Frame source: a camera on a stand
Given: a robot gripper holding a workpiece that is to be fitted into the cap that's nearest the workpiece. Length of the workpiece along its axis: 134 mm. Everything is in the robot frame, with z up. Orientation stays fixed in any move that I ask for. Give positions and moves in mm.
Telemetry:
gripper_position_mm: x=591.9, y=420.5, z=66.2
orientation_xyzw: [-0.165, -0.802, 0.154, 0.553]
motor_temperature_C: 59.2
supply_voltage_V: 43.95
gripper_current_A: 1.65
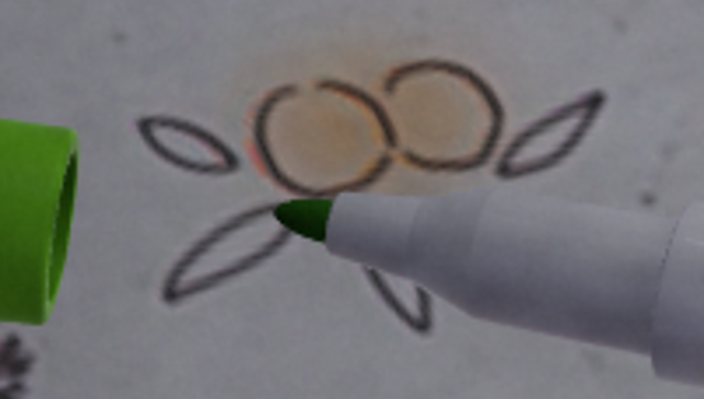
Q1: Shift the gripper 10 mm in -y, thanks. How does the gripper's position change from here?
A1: x=0.0, y=-10.0, z=0.0
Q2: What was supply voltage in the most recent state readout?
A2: 43.95 V
